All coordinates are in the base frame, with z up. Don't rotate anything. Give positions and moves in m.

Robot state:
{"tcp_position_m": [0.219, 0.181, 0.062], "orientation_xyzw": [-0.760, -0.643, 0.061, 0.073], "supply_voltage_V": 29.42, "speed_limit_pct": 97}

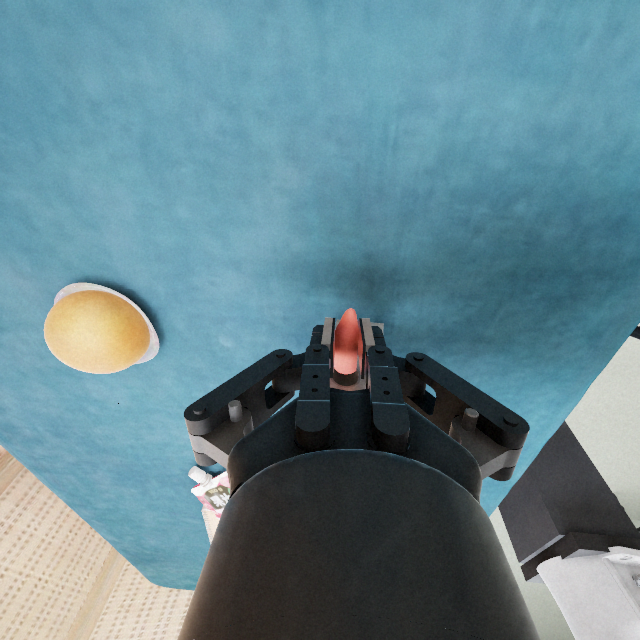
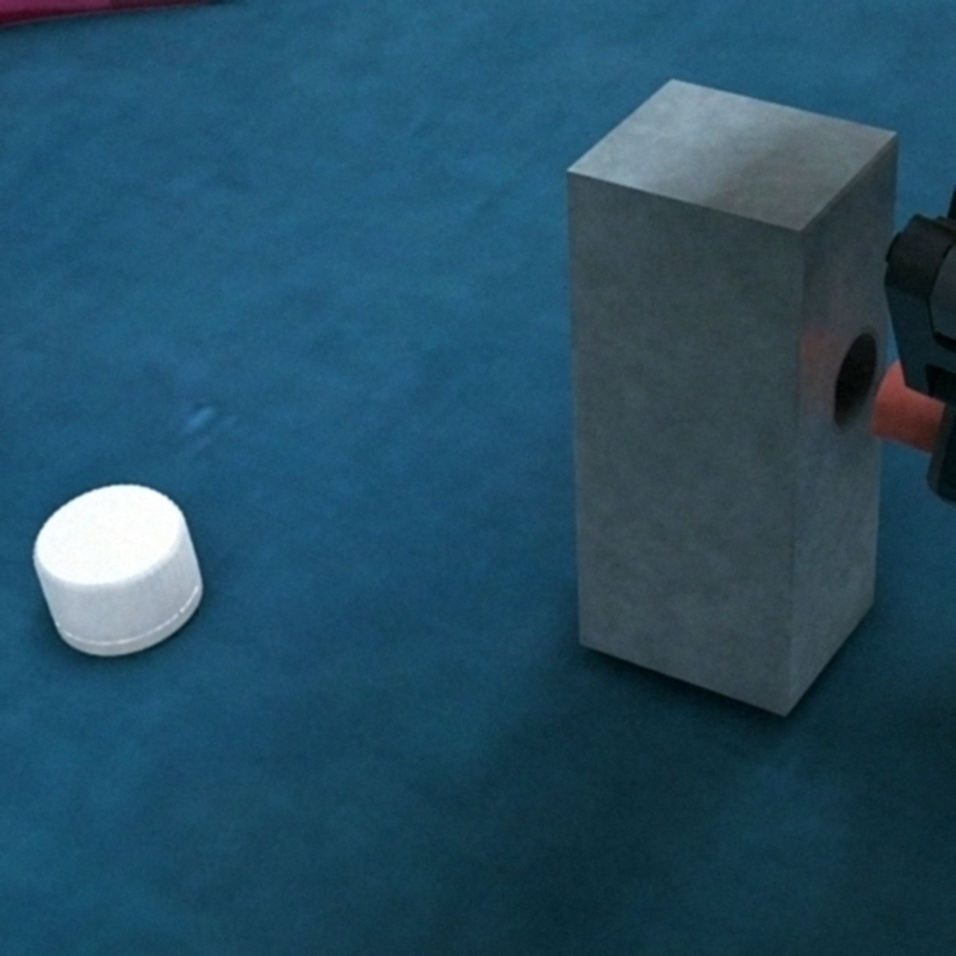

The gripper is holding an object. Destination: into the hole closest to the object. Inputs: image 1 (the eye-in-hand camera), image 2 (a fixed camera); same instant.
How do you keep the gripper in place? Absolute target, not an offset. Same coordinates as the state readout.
[0.219, 0.181, 0.062]
